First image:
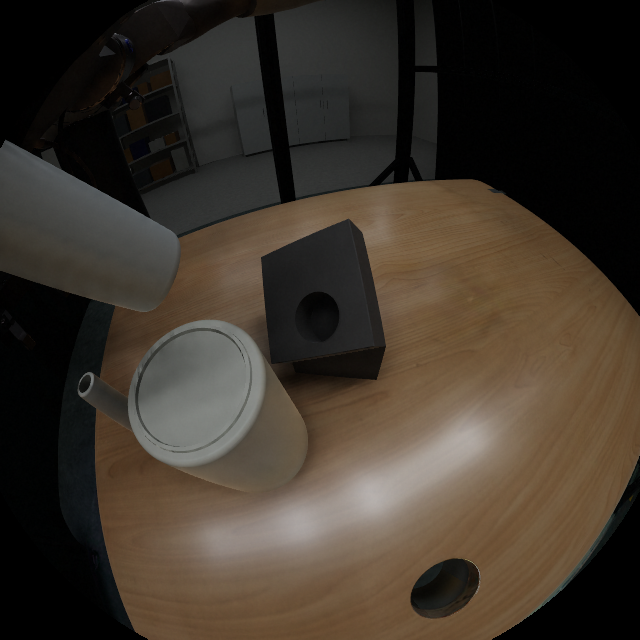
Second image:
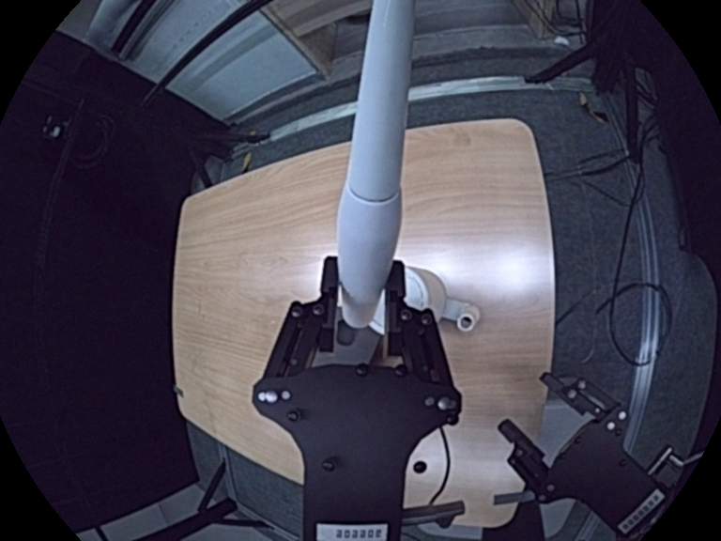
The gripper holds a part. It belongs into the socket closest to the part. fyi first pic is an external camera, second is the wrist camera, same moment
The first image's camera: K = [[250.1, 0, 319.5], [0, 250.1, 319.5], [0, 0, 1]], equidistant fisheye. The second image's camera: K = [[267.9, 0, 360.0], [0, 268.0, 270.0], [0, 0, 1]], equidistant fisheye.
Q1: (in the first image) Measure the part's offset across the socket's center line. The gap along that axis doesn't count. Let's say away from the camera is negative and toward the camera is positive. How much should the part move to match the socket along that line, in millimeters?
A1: -5 mm
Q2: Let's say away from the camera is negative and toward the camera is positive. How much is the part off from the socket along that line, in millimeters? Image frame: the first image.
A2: +5 mm
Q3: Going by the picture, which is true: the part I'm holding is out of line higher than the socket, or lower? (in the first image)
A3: higher
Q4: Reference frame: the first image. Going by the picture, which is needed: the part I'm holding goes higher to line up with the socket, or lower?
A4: lower
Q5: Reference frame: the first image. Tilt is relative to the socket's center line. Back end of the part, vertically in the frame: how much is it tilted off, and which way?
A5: 7°, up
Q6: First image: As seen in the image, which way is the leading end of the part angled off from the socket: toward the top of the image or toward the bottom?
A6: bottom
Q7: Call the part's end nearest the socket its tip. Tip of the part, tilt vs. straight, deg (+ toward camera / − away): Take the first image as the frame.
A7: -8°
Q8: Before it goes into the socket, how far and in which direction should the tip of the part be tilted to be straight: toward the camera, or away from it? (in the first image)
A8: 8° toward the camera
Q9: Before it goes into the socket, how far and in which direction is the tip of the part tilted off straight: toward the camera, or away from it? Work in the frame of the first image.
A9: 8° away from the camera
